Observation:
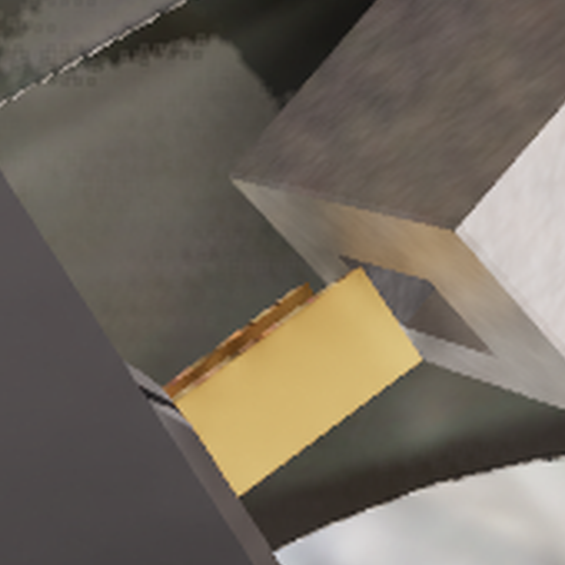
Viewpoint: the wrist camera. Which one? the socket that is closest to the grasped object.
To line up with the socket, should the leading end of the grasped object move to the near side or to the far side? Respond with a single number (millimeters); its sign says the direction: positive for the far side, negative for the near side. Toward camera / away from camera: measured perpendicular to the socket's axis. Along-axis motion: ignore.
0.0
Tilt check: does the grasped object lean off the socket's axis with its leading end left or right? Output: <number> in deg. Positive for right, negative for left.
12
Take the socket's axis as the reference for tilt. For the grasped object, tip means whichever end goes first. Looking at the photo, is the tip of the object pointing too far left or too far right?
It's pointing too far right.
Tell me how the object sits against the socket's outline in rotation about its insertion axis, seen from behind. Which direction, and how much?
Counterclockwise, 18 degrees
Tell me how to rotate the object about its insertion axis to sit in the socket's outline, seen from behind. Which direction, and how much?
Clockwise, 18 degrees
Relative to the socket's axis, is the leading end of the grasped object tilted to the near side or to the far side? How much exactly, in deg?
10° to the far side
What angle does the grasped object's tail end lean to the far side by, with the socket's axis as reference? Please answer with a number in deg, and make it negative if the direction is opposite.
-10
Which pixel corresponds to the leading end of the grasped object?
(358, 321)
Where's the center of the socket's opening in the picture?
(415, 304)
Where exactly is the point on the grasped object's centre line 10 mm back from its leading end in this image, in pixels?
(277, 381)
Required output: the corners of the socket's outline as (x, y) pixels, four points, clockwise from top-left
(336, 254), (428, 280), (497, 357), (402, 326)
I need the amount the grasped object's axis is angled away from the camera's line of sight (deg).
68
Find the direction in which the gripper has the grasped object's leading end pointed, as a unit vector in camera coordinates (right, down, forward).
[0.80, -0.59, 0.13]
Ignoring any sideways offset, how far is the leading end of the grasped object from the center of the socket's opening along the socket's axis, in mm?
4.7 mm
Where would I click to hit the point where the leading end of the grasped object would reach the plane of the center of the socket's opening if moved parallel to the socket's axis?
(389, 284)
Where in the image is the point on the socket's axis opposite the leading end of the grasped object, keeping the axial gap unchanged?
(383, 341)
